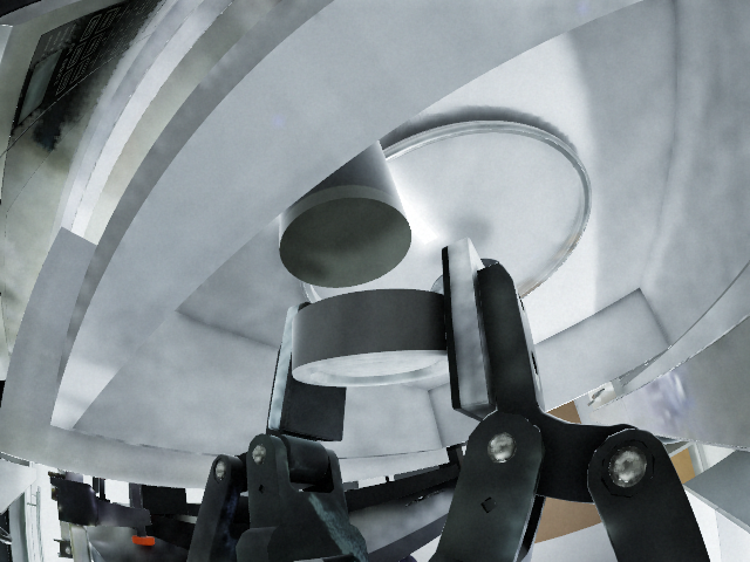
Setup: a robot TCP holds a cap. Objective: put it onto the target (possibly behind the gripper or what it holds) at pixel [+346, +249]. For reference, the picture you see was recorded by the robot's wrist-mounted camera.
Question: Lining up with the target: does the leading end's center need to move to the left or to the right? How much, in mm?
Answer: 4.0 mm left

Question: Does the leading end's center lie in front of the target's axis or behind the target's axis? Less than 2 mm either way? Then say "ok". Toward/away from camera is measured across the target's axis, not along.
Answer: In front

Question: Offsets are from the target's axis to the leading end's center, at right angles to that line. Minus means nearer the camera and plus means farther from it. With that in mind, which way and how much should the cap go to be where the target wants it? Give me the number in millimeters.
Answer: +3.7 mm

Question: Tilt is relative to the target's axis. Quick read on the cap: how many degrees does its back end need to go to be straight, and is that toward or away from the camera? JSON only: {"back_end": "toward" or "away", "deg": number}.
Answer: {"back_end": "toward", "deg": 9}

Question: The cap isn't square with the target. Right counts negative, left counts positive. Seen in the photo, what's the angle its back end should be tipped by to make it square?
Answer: -7°

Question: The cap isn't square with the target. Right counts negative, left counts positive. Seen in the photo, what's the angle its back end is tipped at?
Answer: 7°
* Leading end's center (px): (376, 322)
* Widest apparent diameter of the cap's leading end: 167 px
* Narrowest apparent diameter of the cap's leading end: 53 px
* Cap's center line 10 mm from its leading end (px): (379, 362)
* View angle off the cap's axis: 72 degrees
